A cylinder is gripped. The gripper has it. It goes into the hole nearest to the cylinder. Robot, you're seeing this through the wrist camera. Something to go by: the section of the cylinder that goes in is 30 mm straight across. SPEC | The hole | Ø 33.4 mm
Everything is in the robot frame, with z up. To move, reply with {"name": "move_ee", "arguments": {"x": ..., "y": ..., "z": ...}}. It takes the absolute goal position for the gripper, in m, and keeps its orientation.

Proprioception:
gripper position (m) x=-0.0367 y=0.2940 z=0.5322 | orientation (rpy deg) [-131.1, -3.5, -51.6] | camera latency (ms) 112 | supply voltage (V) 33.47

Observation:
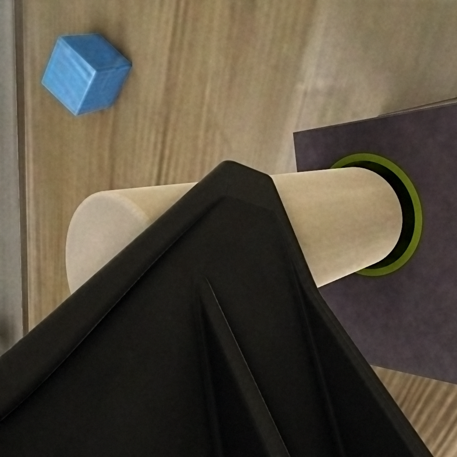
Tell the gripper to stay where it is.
{"name": "move_ee", "arguments": {"x": -0.0367, "y": 0.2940, "z": 0.5322}}
